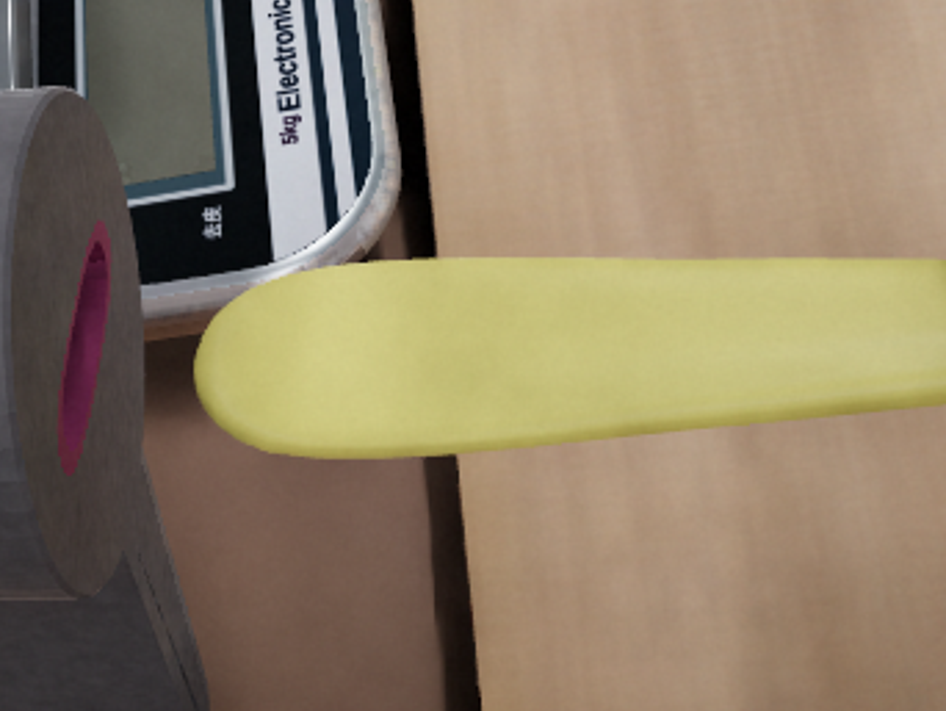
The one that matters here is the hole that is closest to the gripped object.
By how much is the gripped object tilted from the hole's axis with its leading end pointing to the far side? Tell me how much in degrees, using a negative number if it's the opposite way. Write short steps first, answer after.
If it were straight, the gripped object would be seen about 78° from end-on
It's seen about 77° from end-on
Its rear end leans 78 - 77 = 1° to the near side, so its leading end points to the far side
Answer: 1

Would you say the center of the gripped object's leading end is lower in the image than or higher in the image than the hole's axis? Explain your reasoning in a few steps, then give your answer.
Leading end at [195, 364], hole at [85, 342]
Gap along the axis ≈ 12.1 mm
Pushed straight in, it lands at [76, 368]
Its miss has a component of 25.4 px toward the bottom of the picture
Scale that way ≈ 10.02 px/mm
Offset = 25.4 / 10.02 = 2.5 mm
Answer: Lower

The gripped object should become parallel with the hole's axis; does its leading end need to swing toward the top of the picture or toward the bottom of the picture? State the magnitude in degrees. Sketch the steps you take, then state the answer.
Leading end at [195, 364]
50 mm back along its center line: [733, 343]
If it were straight, that would be at [733, 344]
The difference has a component of 1.5 px toward the top of the picture
At about 11.02 px/mm, that's 1.5 / 11.02 = 0.1 mm
Its rear end leans asin(0.1 / 50) = 0° that way
Answer: 0°

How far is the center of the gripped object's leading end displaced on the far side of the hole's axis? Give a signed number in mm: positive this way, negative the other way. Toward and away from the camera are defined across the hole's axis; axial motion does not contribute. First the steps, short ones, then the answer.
Leading end at [195, 364], hole at [85, 342]
Gap along the axis ≈ 12.1 mm
Pushed straight in, it lands at [76, 368]
Its miss has a component of 10.6 px to the near side
Scale that way ≈ 2.65 px/mm
Offset = 10.6 / 2.65 = 4.0 mm
Answer: -4.0

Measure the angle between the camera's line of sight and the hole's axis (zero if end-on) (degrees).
75°

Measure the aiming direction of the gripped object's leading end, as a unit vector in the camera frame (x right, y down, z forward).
[-0.96, 0.04, 0.27]

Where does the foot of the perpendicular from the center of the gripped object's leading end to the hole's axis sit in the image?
[203, 338]
